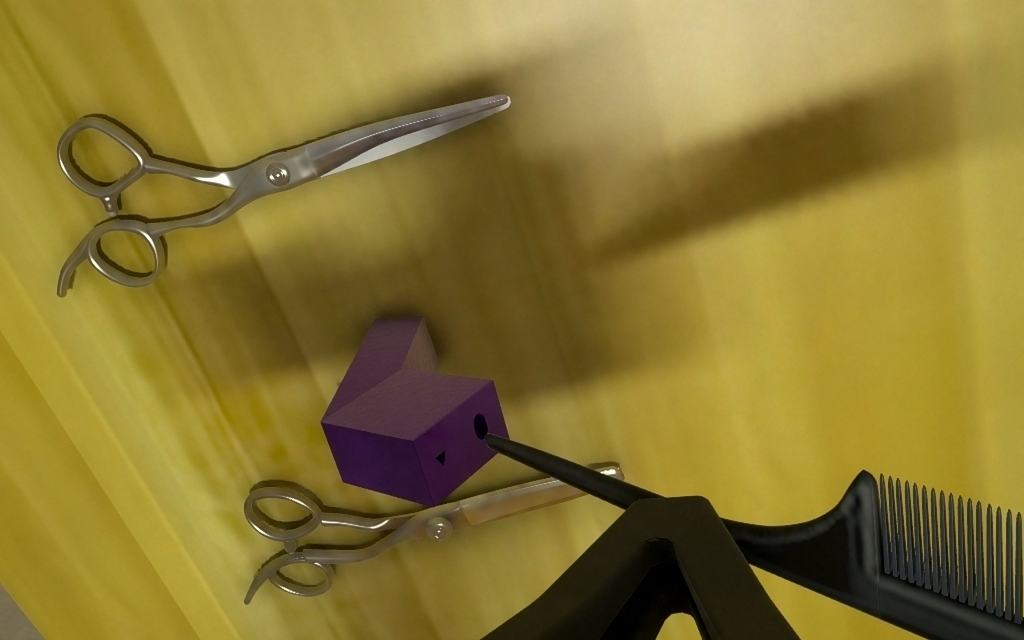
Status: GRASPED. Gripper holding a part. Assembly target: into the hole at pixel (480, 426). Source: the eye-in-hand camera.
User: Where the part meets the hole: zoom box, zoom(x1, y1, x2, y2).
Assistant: zoom(420, 340, 620, 540)
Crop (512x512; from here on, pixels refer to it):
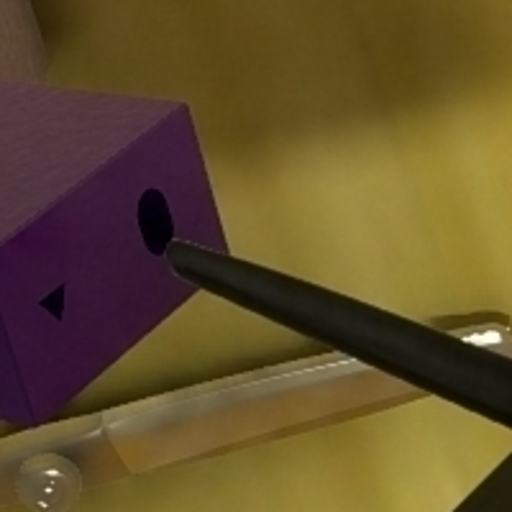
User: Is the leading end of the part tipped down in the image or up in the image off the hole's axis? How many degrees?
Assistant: 7° up
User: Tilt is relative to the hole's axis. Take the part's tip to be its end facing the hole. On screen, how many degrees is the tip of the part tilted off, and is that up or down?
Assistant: 7°, up
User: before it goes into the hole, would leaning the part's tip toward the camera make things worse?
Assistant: no
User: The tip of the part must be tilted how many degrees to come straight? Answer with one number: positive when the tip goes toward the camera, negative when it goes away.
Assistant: +7°
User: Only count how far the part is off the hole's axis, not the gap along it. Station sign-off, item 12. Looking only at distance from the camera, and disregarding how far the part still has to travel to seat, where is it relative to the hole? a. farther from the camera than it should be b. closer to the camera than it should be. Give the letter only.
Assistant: b
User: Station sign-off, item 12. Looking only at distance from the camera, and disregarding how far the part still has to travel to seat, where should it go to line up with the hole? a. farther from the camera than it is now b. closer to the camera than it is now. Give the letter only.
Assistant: a
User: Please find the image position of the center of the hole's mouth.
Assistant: [155, 221]
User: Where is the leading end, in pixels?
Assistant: [170, 255]
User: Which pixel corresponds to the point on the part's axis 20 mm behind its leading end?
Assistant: [307, 310]
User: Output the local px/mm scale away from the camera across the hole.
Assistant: 6.4
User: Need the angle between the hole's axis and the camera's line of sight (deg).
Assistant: 48
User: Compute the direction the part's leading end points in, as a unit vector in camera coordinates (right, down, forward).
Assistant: [-0.65, -0.14, 0.75]
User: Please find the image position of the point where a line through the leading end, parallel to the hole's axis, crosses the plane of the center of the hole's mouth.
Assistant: [102, 242]
